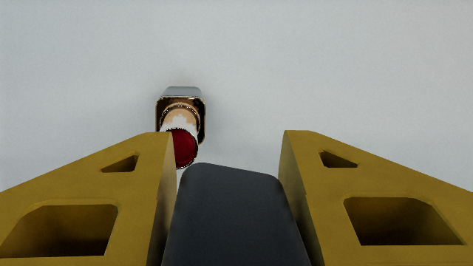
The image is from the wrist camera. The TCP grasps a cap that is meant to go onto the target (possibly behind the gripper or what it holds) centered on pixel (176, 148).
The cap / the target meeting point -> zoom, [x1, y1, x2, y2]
[100, 66, 300, 266]
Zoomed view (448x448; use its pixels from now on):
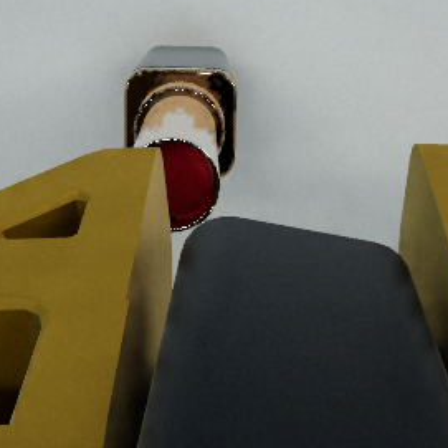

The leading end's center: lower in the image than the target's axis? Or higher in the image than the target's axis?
lower

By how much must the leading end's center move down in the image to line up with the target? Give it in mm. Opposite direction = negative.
-3.4

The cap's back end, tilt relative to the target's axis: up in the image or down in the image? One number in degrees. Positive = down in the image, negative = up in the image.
6

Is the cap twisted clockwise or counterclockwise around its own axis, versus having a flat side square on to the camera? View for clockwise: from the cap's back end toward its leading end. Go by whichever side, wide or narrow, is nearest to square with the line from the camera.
clockwise

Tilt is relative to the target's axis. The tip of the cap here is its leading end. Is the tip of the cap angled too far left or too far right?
Too far right

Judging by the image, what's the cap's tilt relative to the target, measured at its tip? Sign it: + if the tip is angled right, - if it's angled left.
4°

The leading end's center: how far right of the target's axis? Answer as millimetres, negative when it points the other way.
8.0

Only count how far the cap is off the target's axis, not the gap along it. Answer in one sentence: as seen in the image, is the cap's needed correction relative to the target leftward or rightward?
Its needed correction is leftward.

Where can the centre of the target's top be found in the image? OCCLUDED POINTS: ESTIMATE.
(171, 185)

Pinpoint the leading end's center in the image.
(283, 335)

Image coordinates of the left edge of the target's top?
(120, 186)

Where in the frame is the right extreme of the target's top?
(220, 184)

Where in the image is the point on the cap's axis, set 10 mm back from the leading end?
(286, 418)

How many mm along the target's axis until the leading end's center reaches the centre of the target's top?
Unclear when looking along the axis: probably 27 to 38 mm. A look from the side would help.

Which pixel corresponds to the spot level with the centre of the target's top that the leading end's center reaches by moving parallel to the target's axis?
(257, 219)
